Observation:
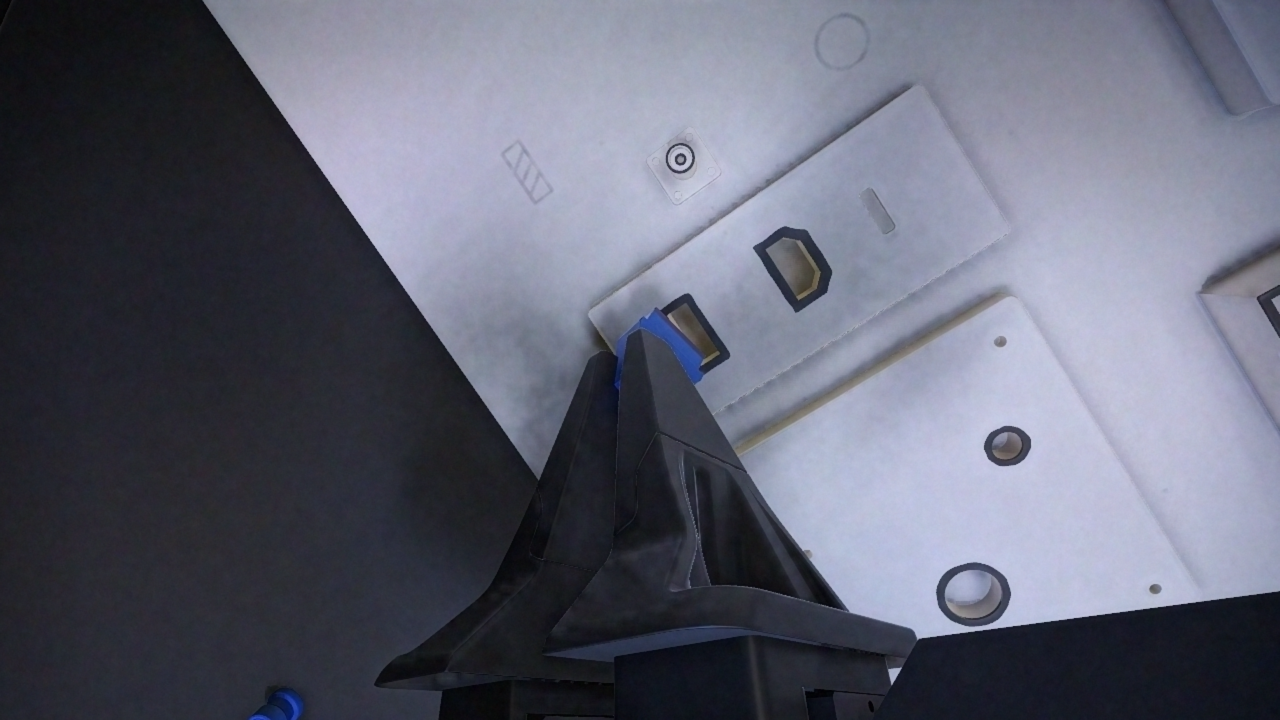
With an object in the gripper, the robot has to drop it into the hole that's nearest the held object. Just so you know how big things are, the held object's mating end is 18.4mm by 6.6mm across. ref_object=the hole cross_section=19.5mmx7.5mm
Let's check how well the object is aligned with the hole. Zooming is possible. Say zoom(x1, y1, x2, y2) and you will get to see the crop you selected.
zoom(590, 260, 740, 410)
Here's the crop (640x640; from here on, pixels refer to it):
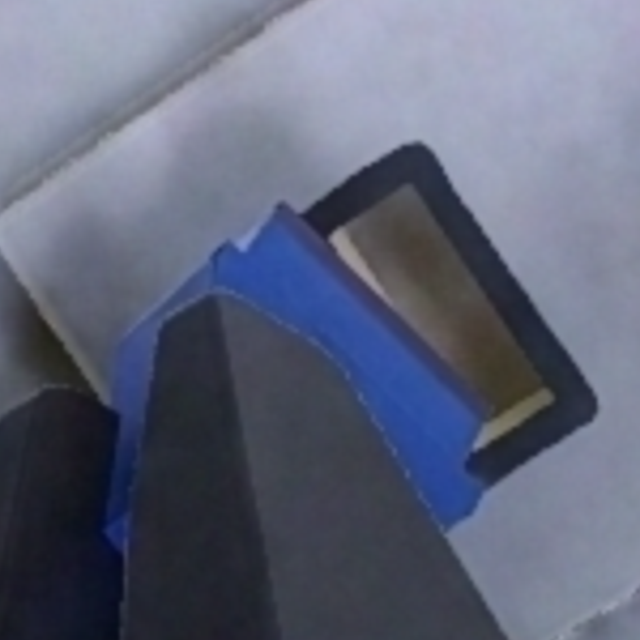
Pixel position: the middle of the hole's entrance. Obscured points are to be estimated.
[441, 319]
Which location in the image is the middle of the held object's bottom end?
[354, 334]
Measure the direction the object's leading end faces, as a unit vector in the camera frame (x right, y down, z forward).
[0.35, -0.50, 0.79]
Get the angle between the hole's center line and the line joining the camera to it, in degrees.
8°
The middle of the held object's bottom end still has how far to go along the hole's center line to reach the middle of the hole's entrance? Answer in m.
Hard to tell from nearly end-on: probably 0.0200 to 0.0390 m. A look from the side would help.
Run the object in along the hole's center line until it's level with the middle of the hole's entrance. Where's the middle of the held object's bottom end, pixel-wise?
[385, 283]
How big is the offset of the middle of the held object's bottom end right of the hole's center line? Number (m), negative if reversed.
-0.0041
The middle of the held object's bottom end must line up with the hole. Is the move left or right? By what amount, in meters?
right, 0.0041 m
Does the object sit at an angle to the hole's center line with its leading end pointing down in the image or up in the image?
up
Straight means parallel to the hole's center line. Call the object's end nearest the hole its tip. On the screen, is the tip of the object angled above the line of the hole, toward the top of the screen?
Yes
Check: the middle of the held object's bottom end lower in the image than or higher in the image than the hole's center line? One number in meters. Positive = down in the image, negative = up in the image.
-0.0026
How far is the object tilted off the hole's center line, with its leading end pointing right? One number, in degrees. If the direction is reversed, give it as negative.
13
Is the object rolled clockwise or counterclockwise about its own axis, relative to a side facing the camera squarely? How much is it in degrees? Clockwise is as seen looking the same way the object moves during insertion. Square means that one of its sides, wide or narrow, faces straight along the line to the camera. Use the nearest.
clockwise, 14°
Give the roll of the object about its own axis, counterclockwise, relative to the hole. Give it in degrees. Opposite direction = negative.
10
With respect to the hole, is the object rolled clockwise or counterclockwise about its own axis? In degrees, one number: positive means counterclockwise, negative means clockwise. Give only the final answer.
10
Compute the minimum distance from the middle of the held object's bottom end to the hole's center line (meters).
0.0049 m
